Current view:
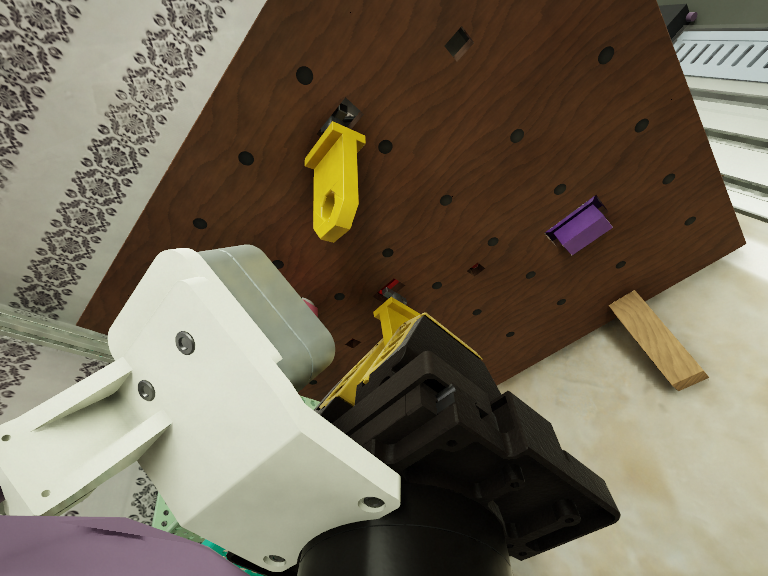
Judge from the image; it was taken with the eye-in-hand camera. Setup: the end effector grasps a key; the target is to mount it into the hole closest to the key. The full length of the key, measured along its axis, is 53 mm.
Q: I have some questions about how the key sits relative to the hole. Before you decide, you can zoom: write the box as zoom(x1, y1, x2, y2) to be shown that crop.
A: zoom(350, 250, 450, 350)
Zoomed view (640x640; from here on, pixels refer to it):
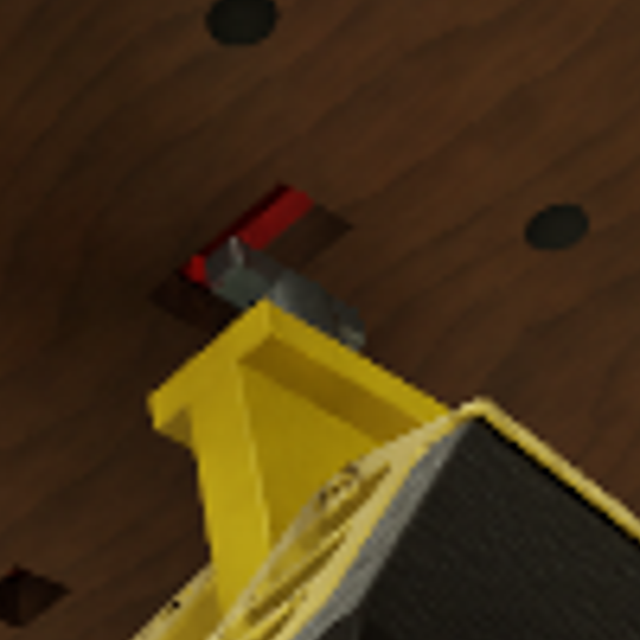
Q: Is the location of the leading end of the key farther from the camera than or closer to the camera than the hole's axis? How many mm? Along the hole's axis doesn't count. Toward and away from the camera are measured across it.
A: 0 mm
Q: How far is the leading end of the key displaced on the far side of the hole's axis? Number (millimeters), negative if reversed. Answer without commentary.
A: 0
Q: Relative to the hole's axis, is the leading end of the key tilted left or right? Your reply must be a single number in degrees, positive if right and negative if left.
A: 0
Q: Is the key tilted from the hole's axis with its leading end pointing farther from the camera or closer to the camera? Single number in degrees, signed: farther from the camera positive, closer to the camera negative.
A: 3
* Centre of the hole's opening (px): (247,261)
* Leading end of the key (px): (283,286)
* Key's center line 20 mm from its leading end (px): (318,451)
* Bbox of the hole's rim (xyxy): [143, 180, 353, 338]
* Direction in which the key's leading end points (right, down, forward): [-0.12, -0.67, 0.74]
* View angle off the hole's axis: 46 degrees
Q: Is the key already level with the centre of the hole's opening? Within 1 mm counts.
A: No
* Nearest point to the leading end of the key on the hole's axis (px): (254,293)
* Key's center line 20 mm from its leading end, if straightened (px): (320,458)
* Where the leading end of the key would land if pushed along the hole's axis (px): (276,254)
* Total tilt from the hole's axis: 3 degrees
